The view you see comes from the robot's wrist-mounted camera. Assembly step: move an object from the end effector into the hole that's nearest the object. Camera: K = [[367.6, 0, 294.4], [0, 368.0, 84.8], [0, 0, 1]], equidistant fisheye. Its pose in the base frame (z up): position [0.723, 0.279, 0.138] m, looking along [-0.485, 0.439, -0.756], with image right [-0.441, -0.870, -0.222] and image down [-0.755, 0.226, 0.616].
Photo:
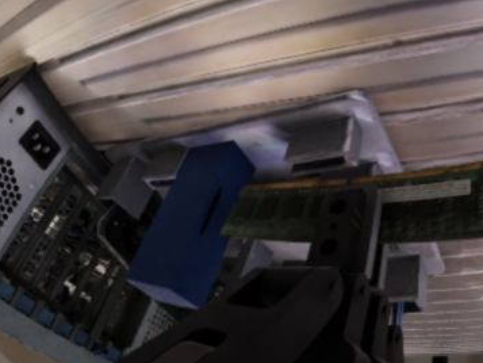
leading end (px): (232, 210)
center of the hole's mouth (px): (211, 210)
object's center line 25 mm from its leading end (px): (271, 210)
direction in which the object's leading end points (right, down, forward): [-0.81, 0.21, 0.55]
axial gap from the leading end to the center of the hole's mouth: 14 mm
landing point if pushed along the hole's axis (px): (211, 210)
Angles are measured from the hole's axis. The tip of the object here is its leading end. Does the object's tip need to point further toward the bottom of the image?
Yes
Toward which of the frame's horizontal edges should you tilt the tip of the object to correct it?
Toward the bottom edge
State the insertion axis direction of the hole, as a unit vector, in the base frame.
[0.00, 1.00, 0.00]
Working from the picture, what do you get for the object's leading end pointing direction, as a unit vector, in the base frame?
[-0.07, 0.99, -0.11]
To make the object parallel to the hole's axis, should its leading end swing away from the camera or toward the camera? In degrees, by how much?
7° toward
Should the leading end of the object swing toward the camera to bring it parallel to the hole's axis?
yes
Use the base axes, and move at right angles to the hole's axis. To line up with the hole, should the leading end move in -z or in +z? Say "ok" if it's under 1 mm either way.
ok
